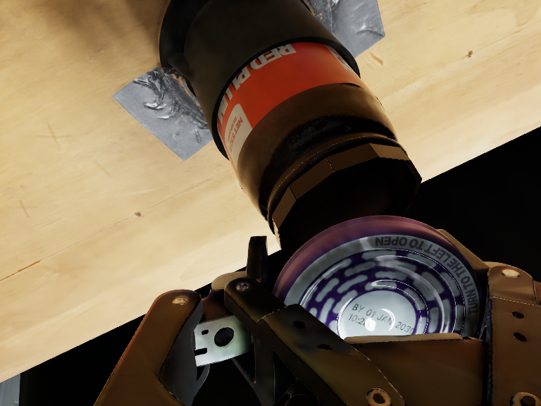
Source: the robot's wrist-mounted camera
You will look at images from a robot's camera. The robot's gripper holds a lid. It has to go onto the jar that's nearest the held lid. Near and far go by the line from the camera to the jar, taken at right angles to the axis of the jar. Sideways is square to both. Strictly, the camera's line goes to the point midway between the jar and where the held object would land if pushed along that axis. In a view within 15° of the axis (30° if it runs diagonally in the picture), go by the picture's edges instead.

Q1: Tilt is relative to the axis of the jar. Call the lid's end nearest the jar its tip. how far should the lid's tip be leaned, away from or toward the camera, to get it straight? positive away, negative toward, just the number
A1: -34.7°

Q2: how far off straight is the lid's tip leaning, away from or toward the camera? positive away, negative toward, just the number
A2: +34.7°

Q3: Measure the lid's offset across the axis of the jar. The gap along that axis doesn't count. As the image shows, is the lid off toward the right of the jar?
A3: No

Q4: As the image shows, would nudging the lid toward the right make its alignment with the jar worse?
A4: No
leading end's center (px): (370, 308)
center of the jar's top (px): (351, 216)
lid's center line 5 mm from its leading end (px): (375, 318)
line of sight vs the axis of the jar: 60.3°
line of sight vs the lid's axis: 38.8°
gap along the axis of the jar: 35 mm
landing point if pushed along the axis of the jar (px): (327, 228)
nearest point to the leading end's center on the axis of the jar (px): (399, 294)
